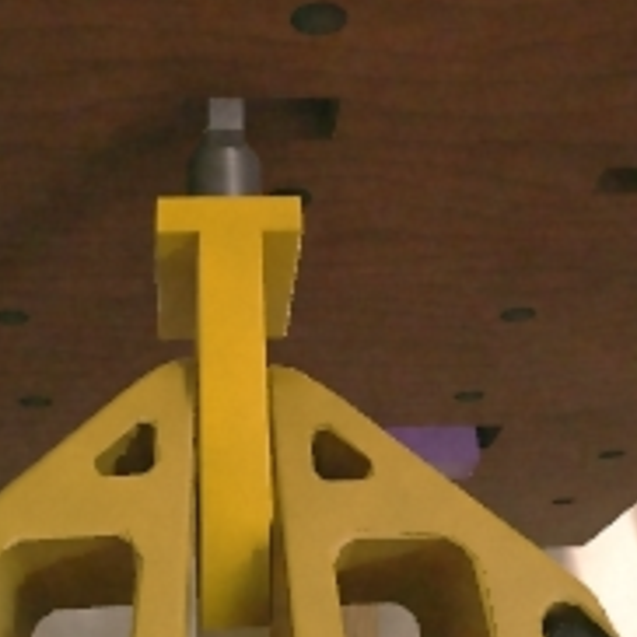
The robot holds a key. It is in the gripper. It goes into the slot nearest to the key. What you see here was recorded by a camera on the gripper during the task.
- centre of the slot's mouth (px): (259, 118)
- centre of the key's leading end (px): (222, 138)
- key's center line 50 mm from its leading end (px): (232, 610)
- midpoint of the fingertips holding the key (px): (228, 386)
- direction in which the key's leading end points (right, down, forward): [-0.07, -0.80, 0.60]
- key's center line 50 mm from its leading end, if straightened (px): (222, 619)
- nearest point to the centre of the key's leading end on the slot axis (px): (260, 152)
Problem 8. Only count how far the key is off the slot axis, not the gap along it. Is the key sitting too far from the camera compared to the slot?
No
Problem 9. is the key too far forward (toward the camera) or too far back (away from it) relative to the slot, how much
too far forward, 3.3 mm
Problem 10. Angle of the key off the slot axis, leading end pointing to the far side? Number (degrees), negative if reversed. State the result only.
4
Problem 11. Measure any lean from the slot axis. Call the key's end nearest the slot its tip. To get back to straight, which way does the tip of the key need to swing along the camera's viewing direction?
Toward the camera
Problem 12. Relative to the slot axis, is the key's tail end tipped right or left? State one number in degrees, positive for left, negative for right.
-1
